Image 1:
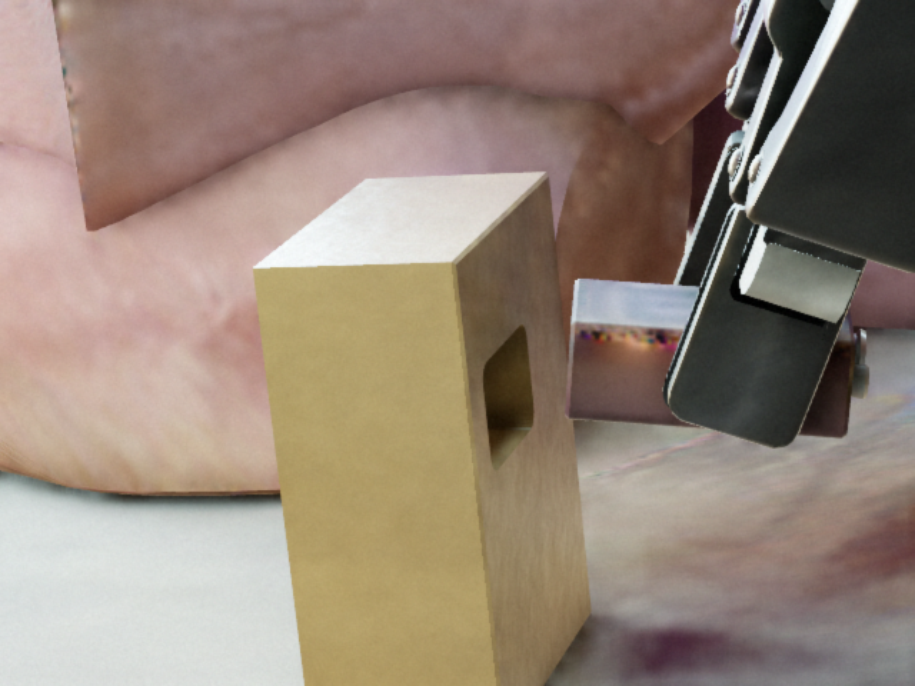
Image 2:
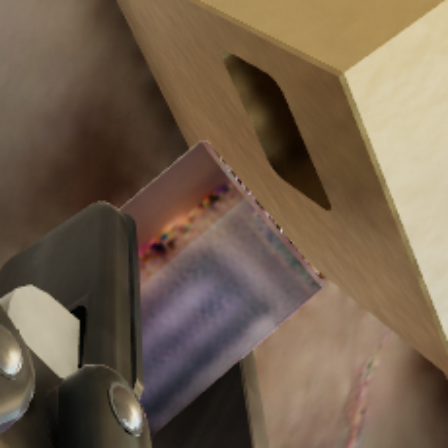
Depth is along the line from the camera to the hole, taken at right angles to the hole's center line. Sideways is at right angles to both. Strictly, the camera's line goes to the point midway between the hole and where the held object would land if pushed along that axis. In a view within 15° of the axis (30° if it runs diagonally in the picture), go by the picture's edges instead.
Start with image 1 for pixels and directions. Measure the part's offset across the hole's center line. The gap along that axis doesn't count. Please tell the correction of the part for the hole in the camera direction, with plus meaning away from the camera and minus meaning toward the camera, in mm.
-4.5 mm

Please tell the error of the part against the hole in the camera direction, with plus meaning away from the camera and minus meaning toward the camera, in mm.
+4.5 mm

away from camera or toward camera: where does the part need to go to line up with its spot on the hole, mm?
toward camera, 4.5 mm

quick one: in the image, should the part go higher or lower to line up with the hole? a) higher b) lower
b

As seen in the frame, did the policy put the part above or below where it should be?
Above

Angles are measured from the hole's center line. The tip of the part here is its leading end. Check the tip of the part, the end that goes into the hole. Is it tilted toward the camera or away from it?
Toward the camera

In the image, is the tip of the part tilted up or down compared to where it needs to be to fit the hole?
up

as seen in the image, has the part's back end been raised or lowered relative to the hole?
it's been lowered.
